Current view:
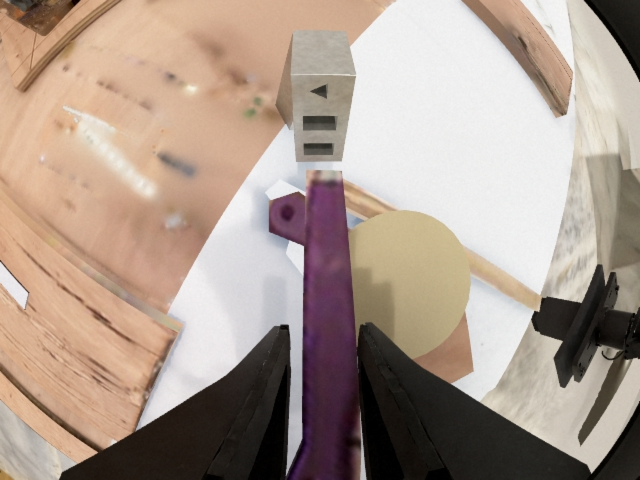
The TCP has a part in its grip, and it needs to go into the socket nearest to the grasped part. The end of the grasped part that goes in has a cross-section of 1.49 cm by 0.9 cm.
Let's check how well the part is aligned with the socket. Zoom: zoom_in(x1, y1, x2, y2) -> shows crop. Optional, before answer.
zoom_in(160, 40, 430, 310)
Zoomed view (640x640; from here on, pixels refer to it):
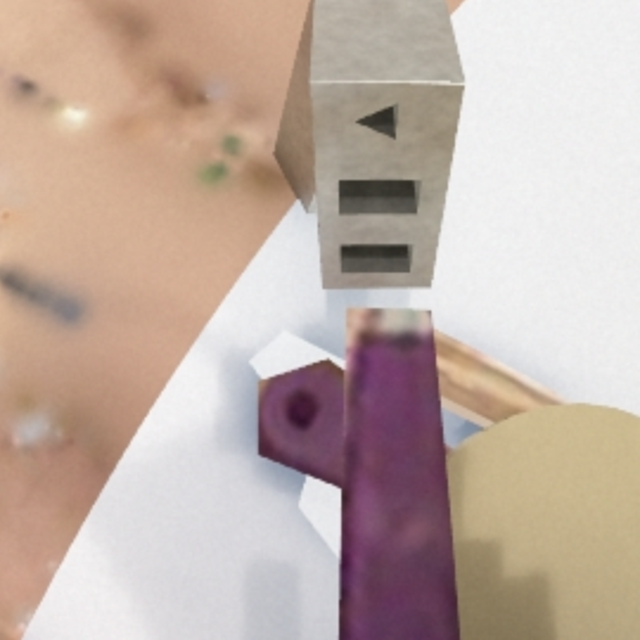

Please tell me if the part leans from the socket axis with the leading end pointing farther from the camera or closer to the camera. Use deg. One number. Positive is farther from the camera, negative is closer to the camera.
-5

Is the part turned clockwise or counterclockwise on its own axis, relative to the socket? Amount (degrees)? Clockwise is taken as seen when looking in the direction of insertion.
counterclockwise, 3°

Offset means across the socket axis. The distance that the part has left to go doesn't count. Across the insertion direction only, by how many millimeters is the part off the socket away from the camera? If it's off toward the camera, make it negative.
-2.1 mm

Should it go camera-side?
No.
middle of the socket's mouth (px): [379, 197]
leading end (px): [388, 319]
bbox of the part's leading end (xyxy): [346, 305, 431, 332]
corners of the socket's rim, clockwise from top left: [338, 180], [421, 180], [417, 214], [339, 214]
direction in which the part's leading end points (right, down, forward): [-0.02, -0.96, 0.26]
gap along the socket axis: 0.0309 m
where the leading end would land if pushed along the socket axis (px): [381, 190]
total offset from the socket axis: 0.0022 m
